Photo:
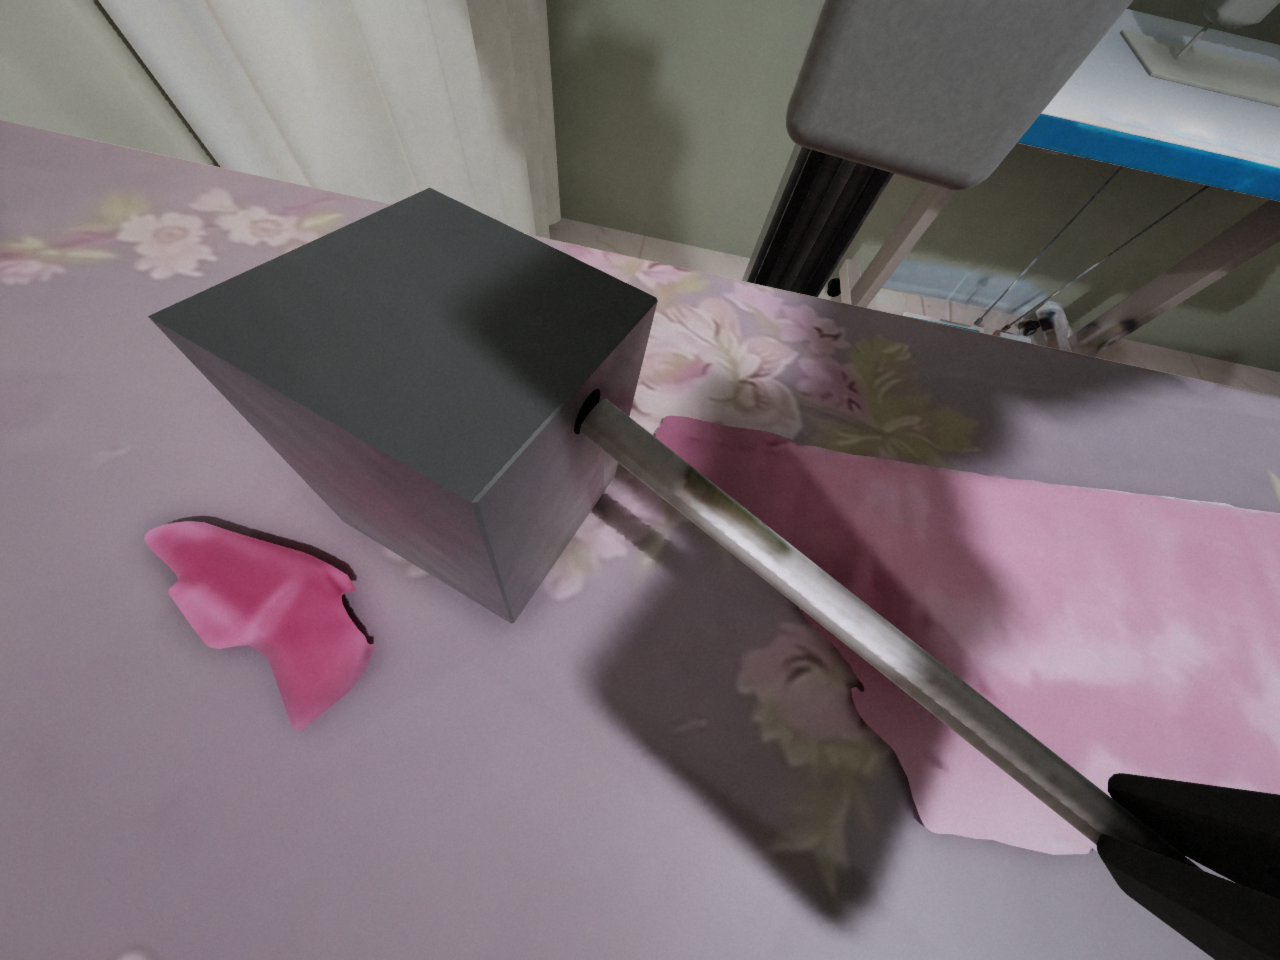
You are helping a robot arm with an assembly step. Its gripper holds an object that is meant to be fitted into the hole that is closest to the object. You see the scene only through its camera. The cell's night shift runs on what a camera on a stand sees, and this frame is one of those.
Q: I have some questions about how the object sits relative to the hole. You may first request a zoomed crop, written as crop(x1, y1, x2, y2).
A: crop(540, 350, 730, 540)
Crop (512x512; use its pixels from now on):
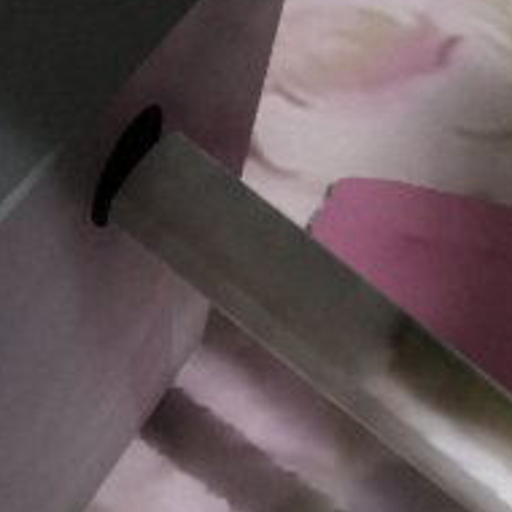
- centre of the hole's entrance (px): (128, 166)
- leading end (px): (143, 176)
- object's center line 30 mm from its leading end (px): (486, 449)
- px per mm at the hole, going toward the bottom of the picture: 14.1
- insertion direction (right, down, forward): [-0.87, -0.47, 0.11]
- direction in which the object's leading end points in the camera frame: [-0.78, -0.62, 0.05]
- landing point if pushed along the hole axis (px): (120, 163)
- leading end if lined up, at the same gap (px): (151, 179)
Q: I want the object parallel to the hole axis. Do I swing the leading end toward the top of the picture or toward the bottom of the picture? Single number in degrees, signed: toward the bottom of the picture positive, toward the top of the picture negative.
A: 10
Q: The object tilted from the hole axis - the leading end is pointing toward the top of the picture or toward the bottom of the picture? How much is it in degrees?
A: up, 10°
